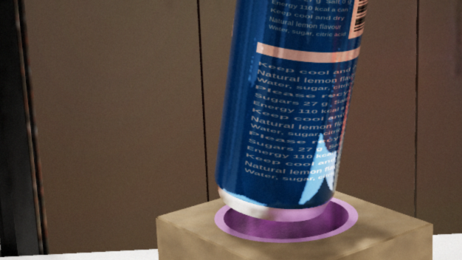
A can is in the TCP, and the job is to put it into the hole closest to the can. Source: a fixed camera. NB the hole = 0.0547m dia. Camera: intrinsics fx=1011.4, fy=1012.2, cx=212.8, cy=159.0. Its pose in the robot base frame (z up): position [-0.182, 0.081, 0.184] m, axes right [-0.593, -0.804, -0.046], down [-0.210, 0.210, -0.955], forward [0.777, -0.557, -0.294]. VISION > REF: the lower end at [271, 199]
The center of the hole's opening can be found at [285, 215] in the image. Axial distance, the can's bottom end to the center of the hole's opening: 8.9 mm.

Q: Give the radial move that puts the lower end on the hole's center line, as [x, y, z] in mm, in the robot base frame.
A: [-1.0, -6.7, 0.0]

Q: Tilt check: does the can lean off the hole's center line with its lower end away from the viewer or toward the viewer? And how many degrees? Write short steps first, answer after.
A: Lower end at [271, 199]
50 mm back along its center line: [288, 89]
If it were straight, that would be at [268, 86]
The difference has a component of 1.9 px toward the viewer
At about 0.55 px/mm, that's 1.9 / 0.55 = 3.5 mm
Its back end leans asin(3.5 / 50) = 4° that way, so its lower end points away from the viewer
Answer: away, 4°

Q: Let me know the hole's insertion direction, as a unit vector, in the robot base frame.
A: [0.00, 0.00, -1.00]

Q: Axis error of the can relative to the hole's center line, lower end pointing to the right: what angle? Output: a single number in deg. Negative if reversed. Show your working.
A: Lower end at [271, 199]
50 mm back along its center line: [288, 89]
If it were straight, that would be at [268, 86]
The difference has a component of 19.8 px to the right
At about 2.41 px/mm, that's 19.8 / 2.41 = 8.2 mm
Its back end leans asin(8.2 / 50) = 9° that way, so its lower end points to the left
Answer: -9

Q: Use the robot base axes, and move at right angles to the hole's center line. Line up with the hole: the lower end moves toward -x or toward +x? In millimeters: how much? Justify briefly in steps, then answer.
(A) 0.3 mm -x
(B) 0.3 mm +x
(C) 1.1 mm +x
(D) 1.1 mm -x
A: Move to the right ≈ 5.9 mm, along [-0.64, -0.77, 0.00]
Move away from the viewer ≈ 3.5 mm, along [0.77, -0.64, 0.00]
x: 5.9 × -0.64 + 3.5 × 0.77 = -1.1 mm
Answer: D

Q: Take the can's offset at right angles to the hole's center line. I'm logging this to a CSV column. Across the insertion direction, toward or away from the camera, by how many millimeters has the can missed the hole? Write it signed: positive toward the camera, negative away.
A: 3.5

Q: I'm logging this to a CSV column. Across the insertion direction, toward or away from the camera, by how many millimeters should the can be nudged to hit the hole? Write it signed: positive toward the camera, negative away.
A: -3.5
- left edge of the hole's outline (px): [223, 217]
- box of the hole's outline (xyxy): [223, 195, 348, 239]
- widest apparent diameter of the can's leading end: 108 px
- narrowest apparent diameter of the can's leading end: 43 px
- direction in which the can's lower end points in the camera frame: [-0.12, 0.92, 0.36]
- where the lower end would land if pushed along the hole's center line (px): [272, 218]
